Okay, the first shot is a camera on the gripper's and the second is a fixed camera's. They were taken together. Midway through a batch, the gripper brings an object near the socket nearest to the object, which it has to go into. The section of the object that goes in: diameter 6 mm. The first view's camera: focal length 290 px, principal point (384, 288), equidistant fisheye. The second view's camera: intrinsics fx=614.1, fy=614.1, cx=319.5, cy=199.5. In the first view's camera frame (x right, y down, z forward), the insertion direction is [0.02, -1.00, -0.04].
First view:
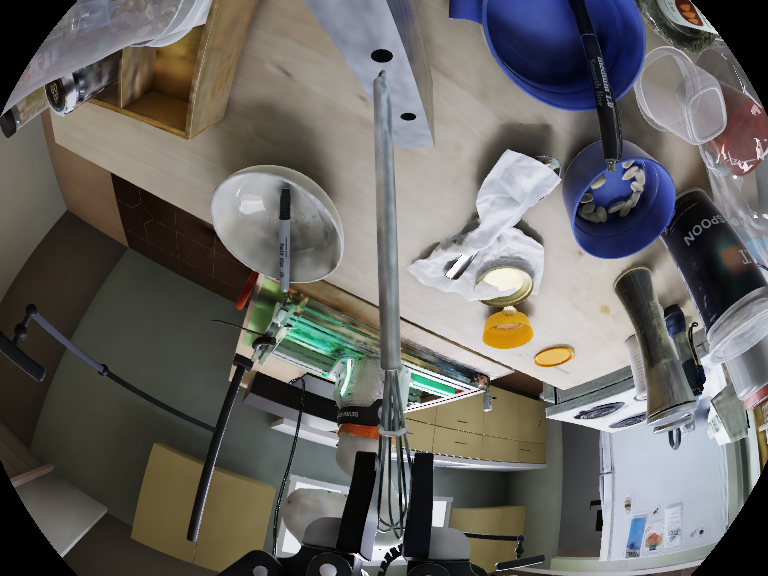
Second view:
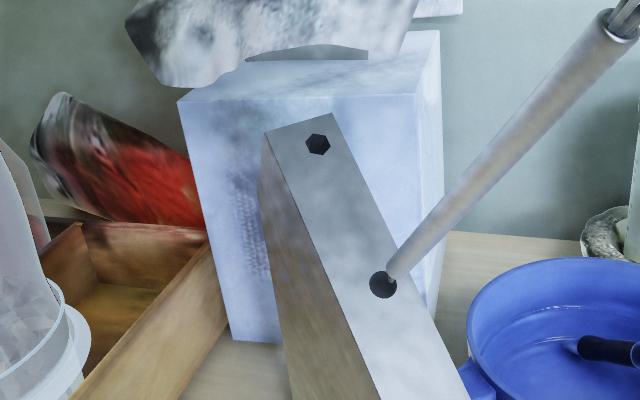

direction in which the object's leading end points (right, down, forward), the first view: [-0.03, -1.00, -0.01]
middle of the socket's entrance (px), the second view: (383, 284)
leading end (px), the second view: (390, 275)
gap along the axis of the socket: 8.3 mm
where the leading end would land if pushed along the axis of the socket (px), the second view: (383, 284)
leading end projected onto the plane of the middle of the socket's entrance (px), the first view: (381, 55)
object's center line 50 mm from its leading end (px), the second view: (463, 195)
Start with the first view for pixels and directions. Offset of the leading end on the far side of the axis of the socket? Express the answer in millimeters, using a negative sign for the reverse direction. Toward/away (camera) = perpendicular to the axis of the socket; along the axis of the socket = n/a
-0.1
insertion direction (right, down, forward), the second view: [-0.14, 0.40, 0.90]
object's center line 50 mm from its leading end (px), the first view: (386, 198)
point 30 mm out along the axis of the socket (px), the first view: (379, 119)
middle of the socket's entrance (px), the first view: (381, 56)
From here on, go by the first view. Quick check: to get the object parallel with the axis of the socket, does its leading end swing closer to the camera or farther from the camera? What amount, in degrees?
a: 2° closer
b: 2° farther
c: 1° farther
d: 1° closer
a
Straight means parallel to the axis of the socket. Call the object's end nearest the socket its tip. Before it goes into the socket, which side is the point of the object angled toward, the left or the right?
It's angled toward the left.
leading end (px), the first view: (381, 71)
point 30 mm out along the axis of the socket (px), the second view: (412, 249)
